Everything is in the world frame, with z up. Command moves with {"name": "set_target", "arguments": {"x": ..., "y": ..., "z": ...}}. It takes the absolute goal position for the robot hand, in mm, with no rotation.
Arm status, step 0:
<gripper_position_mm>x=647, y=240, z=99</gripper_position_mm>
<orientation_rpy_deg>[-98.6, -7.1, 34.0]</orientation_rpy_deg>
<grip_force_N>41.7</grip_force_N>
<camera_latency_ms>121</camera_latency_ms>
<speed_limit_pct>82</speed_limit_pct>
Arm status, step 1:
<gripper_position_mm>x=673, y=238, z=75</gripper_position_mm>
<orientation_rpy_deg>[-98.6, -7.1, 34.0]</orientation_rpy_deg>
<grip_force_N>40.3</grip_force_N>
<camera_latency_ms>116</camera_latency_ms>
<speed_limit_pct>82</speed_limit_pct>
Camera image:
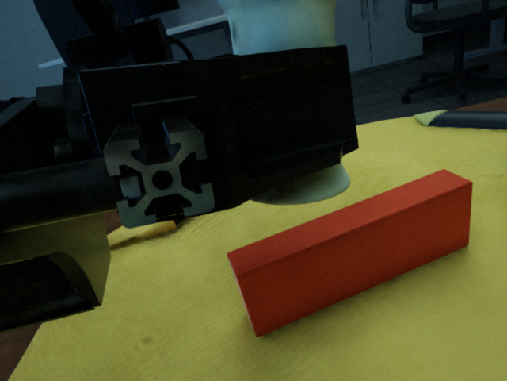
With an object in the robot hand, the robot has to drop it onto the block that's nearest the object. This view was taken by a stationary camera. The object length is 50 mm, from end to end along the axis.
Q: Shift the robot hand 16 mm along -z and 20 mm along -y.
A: {"name": "set_target", "arguments": {"x": 673, "y": 218, "z": 59}}

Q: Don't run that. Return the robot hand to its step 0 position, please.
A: {"name": "set_target", "arguments": {"x": 647, "y": 240, "z": 99}}

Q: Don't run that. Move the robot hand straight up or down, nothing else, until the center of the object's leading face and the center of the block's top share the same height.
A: {"name": "set_target", "arguments": {"x": 673, "y": 238, "z": 51}}
